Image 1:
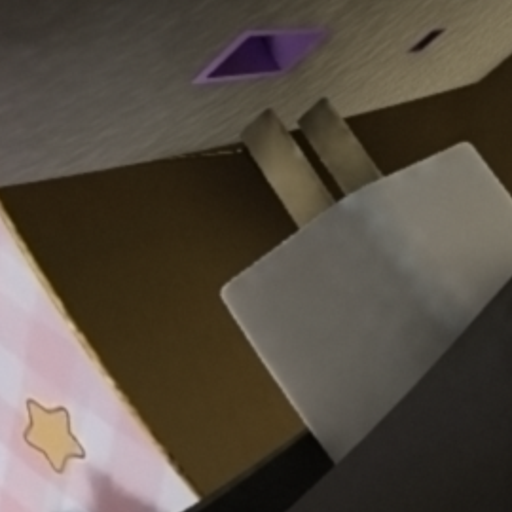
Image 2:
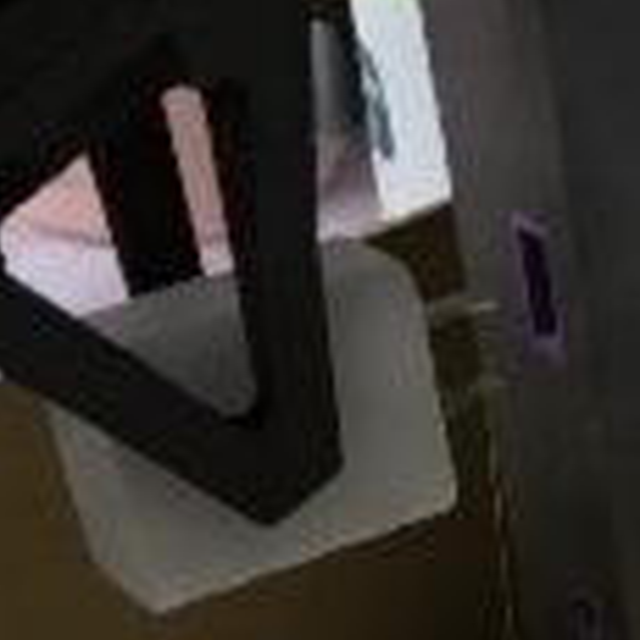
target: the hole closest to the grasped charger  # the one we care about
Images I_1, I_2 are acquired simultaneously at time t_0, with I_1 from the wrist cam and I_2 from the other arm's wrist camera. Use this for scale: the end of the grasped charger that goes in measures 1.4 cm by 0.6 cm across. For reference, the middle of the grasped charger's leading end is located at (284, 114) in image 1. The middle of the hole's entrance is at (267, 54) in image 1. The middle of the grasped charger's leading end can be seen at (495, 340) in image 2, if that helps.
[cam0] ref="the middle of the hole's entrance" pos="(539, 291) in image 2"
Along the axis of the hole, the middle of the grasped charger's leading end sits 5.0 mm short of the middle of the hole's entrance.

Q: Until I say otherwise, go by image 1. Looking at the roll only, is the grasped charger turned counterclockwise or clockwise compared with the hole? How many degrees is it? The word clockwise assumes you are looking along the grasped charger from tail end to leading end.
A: counterclockwise, 3°
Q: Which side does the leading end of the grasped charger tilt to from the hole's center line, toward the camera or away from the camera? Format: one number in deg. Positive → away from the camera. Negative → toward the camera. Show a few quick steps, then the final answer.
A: If it were straight, the grasped charger would be seen about 76° from end-on
It's seen about 75° from end-on
Its tail end leans 76 - 75 = 1° toward the camera, so its leading end points away from the camera
So: 1
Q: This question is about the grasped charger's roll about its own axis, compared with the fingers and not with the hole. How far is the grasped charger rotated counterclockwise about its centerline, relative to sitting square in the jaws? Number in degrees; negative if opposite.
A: 6
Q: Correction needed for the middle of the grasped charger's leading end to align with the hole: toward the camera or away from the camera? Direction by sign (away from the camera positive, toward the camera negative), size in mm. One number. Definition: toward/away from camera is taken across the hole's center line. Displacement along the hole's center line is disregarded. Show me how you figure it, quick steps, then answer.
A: Image 1: leading end at (284, 114), hole at (267, 54)
Image 2: leading end at (495, 340), hole at (539, 291)
Let g be the gap along the axis, d the offset away from image 1's camera, and s the offset to the right in image 1
s ≈ -2.3 mm
In image 1 it looks 7.8 mm out along the axis: 0.95 g + 0.31 d = 7.8
In image 2 it looks 4.3 mm across the axis (down is positive): 0.6 d + 0.8 s = 4.3
Solving: g = 4.9 mm, d = 10.2 mm
So: -10.2
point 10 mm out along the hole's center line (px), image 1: (311, 121)
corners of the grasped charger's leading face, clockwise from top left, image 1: (237, 134), (266, 107), (327, 95), (300, 119)
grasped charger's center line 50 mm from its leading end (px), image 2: (184, 444)
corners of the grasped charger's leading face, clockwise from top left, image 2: (476, 286), (496, 295), (513, 393), (494, 383)
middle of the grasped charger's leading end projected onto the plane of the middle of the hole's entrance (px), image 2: (524, 330)
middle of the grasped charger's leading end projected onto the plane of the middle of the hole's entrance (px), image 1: (264, 84)
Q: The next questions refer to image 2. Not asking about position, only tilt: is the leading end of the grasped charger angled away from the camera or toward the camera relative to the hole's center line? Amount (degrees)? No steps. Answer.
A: away, 1°
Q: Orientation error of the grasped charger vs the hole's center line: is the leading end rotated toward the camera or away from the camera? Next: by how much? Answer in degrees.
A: away, 1°
